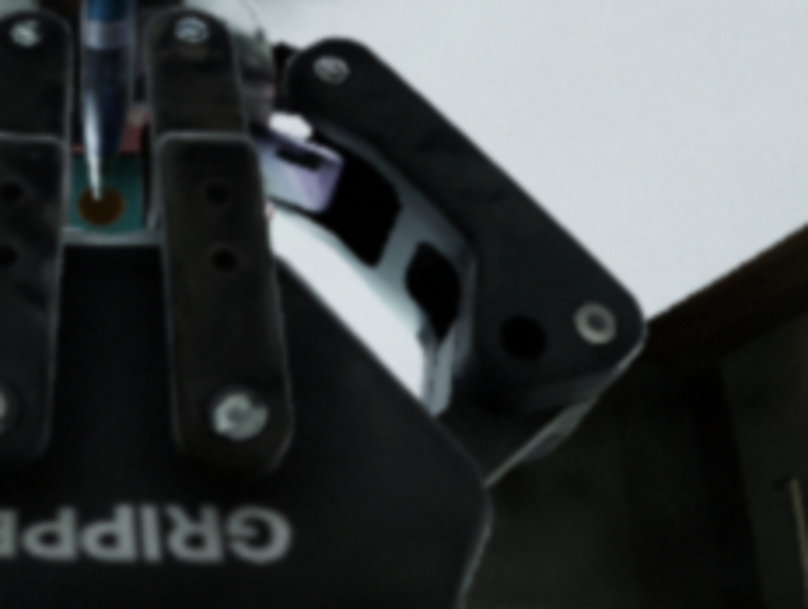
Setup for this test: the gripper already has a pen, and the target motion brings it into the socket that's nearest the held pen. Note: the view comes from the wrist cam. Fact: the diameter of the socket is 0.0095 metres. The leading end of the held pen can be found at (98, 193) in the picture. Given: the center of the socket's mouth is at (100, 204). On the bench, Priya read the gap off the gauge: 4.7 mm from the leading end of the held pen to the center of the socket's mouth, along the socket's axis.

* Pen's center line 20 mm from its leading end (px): (101, 126)
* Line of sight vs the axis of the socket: 30 deg
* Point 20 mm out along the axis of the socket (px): (103, 152)
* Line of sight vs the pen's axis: 40 deg
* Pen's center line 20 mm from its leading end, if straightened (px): (102, 139)
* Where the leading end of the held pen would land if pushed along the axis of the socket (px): (98, 205)

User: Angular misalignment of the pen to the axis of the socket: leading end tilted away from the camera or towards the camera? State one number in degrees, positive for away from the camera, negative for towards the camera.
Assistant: -9

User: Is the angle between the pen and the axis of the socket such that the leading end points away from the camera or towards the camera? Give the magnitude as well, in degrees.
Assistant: 9 deg towards
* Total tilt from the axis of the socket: 9 deg
